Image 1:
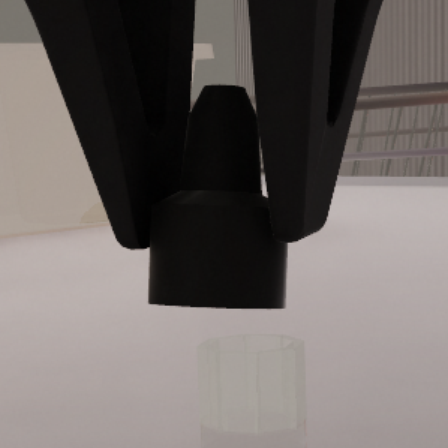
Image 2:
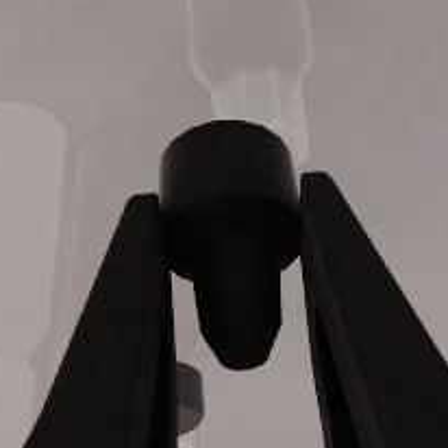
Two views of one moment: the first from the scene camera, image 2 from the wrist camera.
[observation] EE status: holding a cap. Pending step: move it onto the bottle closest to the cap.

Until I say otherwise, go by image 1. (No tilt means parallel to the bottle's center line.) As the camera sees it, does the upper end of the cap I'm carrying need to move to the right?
No
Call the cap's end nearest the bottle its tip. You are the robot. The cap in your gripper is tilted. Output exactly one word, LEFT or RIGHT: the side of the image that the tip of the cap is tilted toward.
LEFT
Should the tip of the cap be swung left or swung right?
It should be swung right.
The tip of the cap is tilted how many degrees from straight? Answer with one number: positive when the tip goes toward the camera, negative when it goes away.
+8°
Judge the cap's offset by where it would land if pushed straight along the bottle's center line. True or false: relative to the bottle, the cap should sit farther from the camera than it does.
False
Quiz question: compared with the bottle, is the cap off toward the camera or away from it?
Away from it
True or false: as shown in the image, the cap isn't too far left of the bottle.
False
